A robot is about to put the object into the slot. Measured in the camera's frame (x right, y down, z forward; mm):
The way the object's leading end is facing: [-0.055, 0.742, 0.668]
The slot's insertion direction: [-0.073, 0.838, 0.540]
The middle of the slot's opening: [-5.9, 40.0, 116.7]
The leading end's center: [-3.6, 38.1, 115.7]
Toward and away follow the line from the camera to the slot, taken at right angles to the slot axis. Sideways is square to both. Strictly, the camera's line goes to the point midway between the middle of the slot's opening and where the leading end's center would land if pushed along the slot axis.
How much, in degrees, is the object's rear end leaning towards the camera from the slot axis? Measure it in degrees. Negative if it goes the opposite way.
+9.3
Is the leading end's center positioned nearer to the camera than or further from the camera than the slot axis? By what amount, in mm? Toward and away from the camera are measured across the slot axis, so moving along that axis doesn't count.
0.2 mm further
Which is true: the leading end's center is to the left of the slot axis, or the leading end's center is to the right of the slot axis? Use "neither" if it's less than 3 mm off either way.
neither
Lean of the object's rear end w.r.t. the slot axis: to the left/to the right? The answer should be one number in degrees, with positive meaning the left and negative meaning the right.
+0.7
